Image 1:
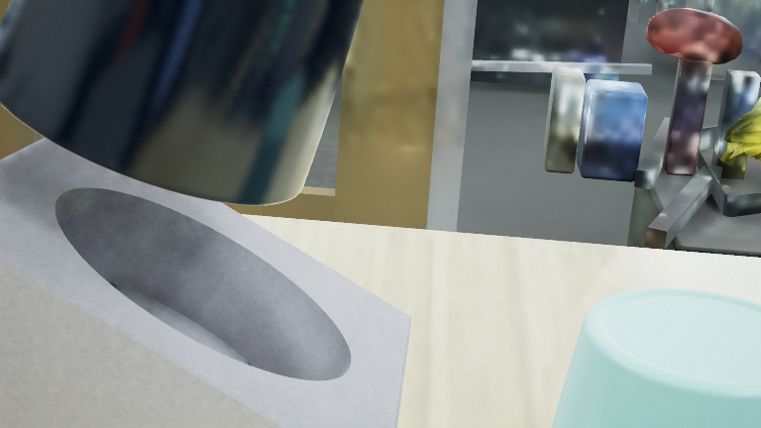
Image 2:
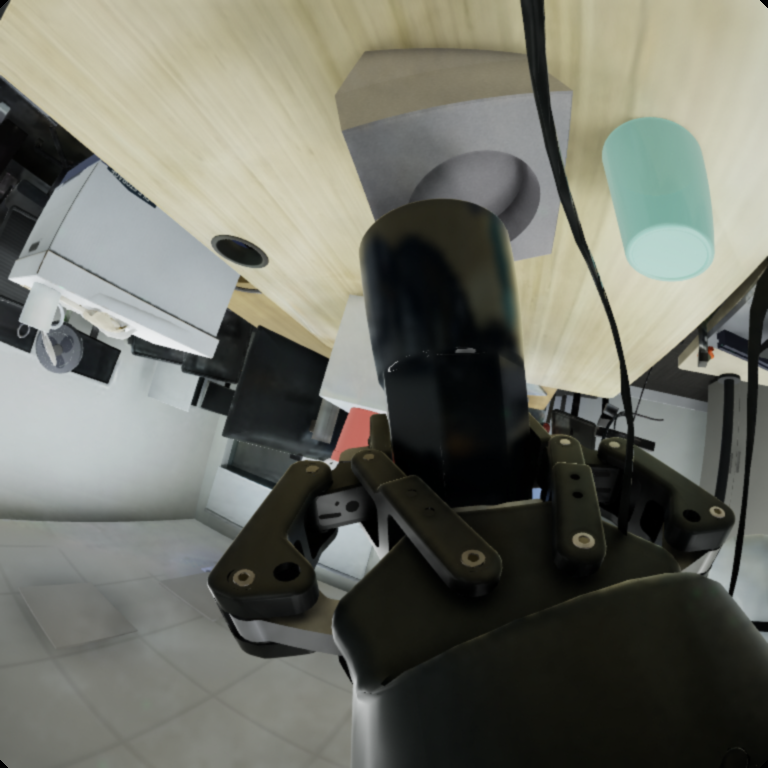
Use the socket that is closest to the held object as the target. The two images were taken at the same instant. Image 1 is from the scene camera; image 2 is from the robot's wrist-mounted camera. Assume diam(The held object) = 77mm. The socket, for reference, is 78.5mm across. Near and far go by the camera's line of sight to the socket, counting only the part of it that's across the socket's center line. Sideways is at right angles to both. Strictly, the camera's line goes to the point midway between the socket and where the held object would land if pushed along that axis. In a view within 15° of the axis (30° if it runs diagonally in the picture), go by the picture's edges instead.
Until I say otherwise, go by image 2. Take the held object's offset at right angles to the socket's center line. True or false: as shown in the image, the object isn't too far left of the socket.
False

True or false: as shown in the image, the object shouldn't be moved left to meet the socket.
True

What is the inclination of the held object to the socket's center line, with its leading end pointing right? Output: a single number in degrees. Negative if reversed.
+8.4

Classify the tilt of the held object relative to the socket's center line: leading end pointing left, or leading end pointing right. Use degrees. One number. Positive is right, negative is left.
+8.4

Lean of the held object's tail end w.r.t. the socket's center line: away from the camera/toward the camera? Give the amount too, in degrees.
away, 2.9°
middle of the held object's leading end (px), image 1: (147, 126)
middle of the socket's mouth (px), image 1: (207, 279)
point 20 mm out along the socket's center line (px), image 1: (250, 209)
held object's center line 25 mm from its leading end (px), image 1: (185, 27)
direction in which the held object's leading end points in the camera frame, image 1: [-0.39, 0.87, 0.29]
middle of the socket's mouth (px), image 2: (476, 209)
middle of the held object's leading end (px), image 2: (434, 251)
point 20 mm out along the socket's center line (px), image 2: (488, 233)
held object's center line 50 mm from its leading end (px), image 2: (447, 339)
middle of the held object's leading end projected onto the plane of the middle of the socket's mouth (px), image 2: (424, 221)
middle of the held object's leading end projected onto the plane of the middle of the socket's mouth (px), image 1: (97, 213)

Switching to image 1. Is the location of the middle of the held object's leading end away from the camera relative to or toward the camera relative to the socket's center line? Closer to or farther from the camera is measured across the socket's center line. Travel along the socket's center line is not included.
away

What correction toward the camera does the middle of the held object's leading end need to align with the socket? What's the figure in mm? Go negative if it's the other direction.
+2.3
